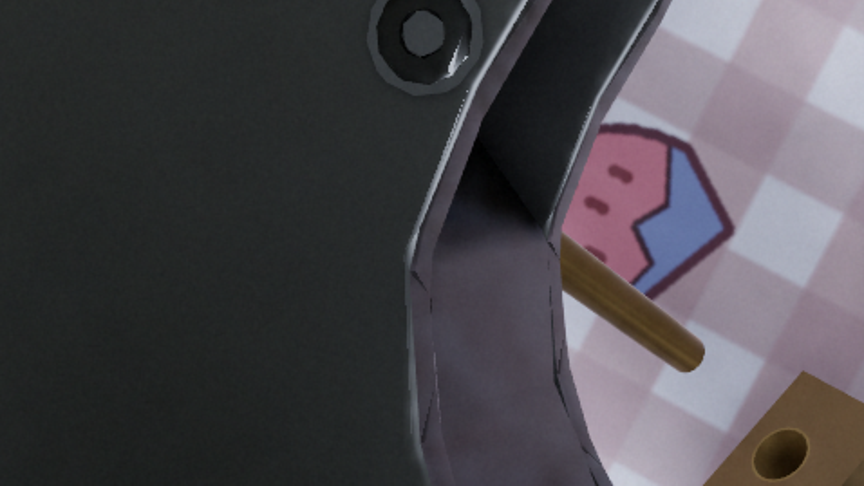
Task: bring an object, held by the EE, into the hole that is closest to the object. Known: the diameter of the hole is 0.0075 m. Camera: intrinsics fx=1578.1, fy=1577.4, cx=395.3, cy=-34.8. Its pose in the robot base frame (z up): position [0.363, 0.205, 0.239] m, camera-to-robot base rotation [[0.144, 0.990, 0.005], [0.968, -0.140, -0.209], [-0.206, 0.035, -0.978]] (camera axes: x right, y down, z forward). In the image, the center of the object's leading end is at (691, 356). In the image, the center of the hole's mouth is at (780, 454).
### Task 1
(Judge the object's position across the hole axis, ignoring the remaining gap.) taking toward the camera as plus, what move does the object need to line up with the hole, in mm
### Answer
+7.1 mm

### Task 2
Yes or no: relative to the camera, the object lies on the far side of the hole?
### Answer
Yes

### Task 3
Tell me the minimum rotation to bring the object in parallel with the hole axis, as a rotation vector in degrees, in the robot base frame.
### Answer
[5, -17, -5]

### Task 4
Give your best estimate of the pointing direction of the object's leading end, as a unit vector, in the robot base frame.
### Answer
[0.60, 0.39, -0.69]

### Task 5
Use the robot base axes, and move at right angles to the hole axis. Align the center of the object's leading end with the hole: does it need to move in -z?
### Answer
No

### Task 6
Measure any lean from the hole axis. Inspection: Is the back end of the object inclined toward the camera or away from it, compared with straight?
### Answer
The back end is inclined 16° toward the camera.

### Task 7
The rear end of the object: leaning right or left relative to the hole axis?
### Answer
Left

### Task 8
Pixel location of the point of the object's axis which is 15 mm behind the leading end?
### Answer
(630, 312)

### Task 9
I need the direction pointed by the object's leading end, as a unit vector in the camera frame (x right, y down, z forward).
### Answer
[0.61, 0.52, 0.60]

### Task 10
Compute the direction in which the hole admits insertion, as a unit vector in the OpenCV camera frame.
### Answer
[0.57, 0.73, 0.37]

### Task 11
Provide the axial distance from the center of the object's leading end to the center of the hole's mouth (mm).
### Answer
15.1

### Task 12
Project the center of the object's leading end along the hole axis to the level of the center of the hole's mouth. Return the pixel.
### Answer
(748, 429)

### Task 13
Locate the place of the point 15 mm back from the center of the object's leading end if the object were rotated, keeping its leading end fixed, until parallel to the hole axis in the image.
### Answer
(631, 280)

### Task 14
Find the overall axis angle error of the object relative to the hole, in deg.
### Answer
18
